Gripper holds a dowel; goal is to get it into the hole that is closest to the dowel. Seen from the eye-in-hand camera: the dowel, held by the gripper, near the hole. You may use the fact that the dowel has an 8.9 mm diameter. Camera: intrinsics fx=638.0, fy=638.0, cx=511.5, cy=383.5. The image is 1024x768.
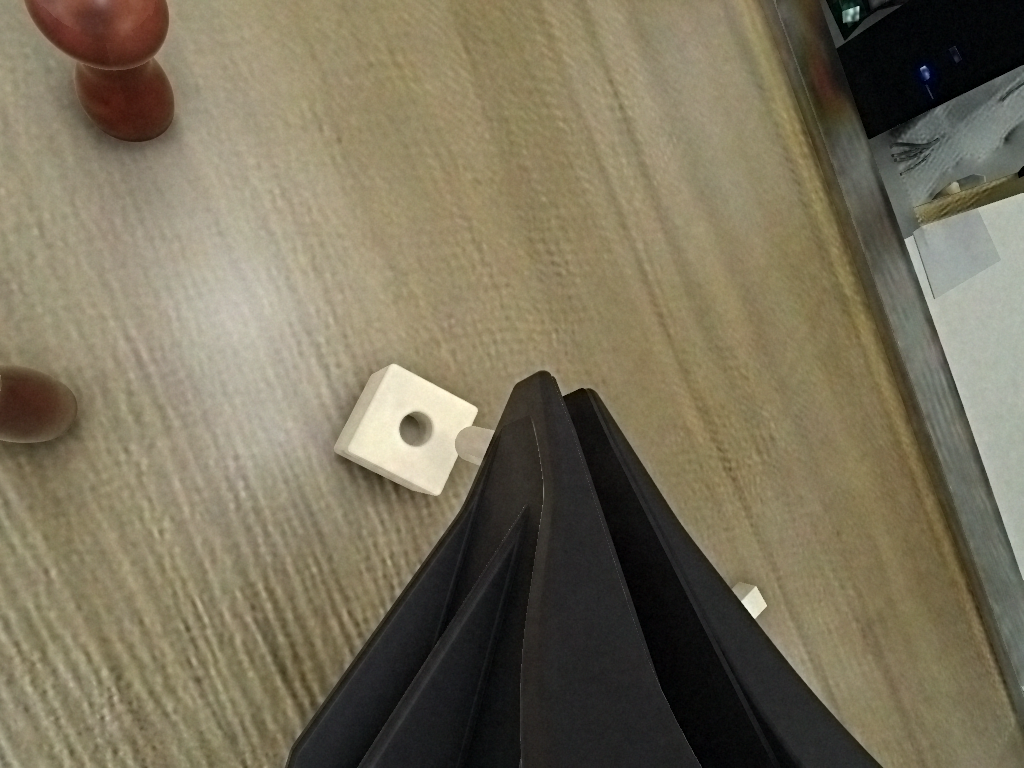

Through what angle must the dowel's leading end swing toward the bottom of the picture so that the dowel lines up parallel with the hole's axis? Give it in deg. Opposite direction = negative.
6
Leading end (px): (471, 443)
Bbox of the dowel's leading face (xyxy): [454, 425, 487, 460]
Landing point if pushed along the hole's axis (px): (439, 444)
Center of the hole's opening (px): (416, 429)
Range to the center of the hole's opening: 18.7 cm
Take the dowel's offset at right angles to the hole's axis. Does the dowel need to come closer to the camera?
Yes.
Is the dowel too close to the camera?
No.
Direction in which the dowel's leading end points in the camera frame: [-0.36, -0.01, 0.93]
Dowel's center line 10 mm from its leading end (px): (484, 447)
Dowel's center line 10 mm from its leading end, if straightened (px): (485, 443)
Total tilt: 6 degrees
